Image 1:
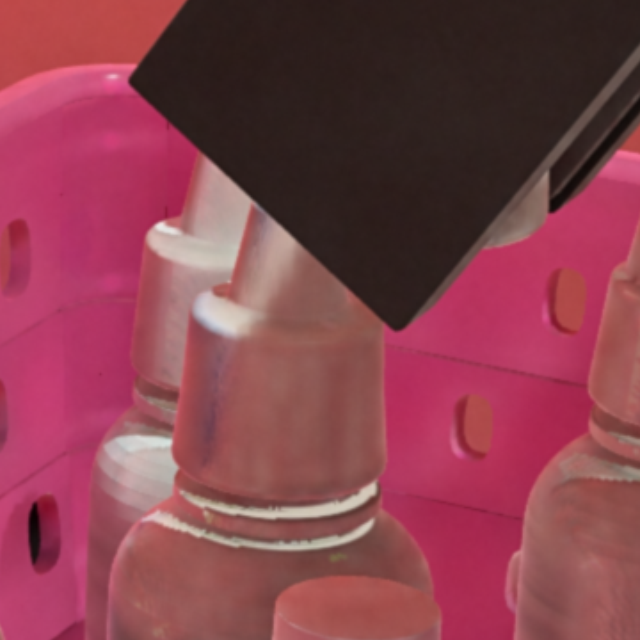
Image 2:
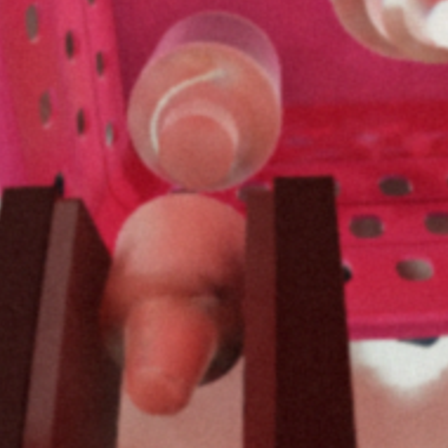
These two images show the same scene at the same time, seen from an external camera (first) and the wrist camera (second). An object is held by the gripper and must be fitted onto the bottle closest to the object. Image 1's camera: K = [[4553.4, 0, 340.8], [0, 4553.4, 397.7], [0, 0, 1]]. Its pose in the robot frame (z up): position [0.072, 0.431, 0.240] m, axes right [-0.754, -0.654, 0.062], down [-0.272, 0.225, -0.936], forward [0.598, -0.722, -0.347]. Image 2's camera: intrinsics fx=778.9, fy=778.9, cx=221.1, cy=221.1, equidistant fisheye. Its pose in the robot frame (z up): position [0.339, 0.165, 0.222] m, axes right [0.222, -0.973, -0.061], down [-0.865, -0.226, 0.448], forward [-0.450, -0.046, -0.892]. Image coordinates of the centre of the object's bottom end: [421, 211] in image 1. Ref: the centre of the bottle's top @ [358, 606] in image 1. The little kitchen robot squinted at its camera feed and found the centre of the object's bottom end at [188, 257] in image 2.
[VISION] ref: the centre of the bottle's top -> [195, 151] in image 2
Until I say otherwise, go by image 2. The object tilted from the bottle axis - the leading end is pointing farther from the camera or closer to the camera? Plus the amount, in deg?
closer, 1°
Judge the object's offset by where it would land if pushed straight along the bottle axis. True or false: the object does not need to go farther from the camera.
True
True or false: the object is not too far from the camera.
False
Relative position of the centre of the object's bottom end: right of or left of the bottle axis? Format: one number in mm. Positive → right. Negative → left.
2.4
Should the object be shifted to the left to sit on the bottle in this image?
Yes
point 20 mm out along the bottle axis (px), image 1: [374, 376]
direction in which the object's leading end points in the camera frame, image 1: [-0.07, 0.93, 0.37]
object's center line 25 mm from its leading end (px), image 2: [162, 372]
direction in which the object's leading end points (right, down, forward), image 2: [0.08, -0.46, 0.88]
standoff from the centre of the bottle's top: 33.8 mm
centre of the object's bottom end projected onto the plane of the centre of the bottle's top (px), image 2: [207, 163]
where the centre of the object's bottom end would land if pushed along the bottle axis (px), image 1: [393, 604]
